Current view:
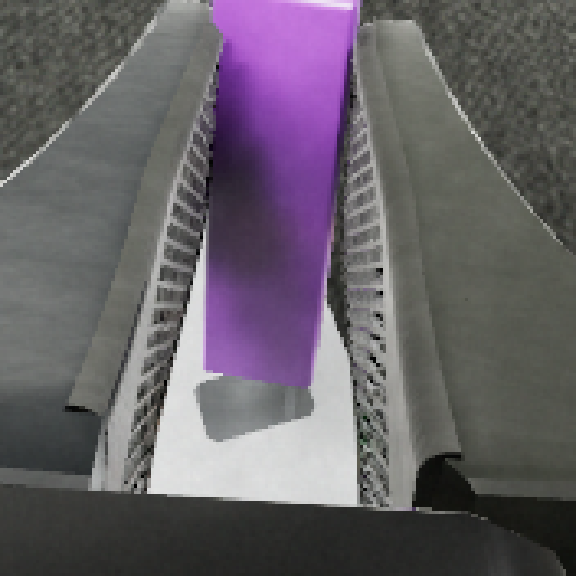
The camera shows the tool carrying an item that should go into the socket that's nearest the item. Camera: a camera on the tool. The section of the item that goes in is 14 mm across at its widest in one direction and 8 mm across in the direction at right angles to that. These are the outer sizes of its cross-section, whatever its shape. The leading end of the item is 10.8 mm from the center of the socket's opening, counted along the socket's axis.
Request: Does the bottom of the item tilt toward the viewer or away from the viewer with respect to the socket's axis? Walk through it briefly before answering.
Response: If it were straight, the item would be seen about 30° from end-on
It's seen about 35° from end-on
Its top leans 35 - 30 = 5° away from the viewer, so its bottom points toward the viewer
So: toward

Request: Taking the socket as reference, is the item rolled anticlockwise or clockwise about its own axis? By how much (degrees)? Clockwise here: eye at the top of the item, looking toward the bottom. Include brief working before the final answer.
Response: Across its bottom, its midline runs from [205, 347] to [316, 366]
Matched to the socket, that would run from [206, 370] to [313, 343]
So it's rolled about 27° clockwise
So: clockwise, 27°

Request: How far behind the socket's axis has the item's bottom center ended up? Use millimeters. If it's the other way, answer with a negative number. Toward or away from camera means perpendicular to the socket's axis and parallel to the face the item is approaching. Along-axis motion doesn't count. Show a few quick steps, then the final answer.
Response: Bottom at [260, 356], socket at [254, 398]
Gap along the axis ≈ 10.8 mm
Pushed straight in, it lands at [257, 400]
Its miss has a component of 1.3 px toward the viewer
Scale that way ≈ 7.22 px/mm
Offset = 1.3 / 7.22 = 0.2 mm
So: -0.2

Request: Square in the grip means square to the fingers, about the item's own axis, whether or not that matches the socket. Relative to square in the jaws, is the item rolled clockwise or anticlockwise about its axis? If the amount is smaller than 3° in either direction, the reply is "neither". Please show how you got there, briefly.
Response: Across its bottom, its midline runs from [205, 347] to [316, 366]
Square in the fingers, that would run from [204, 352] to [316, 360]
So it's rolled about 6° clockwise
So: clockwise

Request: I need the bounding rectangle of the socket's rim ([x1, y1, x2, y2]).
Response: [191, 355, 318, 445]

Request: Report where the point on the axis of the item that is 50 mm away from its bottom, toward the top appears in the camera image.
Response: [283, 61]

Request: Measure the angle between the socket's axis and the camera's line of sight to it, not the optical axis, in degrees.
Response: 28°

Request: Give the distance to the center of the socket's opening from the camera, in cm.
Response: 17.9 cm
